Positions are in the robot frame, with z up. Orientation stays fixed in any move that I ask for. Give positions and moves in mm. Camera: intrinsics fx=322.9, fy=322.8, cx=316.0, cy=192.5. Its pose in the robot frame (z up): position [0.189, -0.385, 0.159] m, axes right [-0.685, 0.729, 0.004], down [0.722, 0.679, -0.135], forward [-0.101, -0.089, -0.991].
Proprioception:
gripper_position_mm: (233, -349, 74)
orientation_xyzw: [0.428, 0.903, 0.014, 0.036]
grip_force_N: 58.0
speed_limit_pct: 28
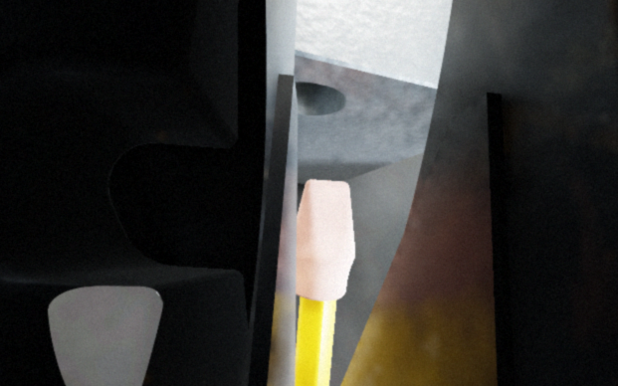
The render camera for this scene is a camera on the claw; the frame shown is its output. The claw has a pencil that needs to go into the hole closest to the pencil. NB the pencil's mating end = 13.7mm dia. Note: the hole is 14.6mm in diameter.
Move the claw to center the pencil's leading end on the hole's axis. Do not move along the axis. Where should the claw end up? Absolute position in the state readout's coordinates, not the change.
(236, -353, 82)
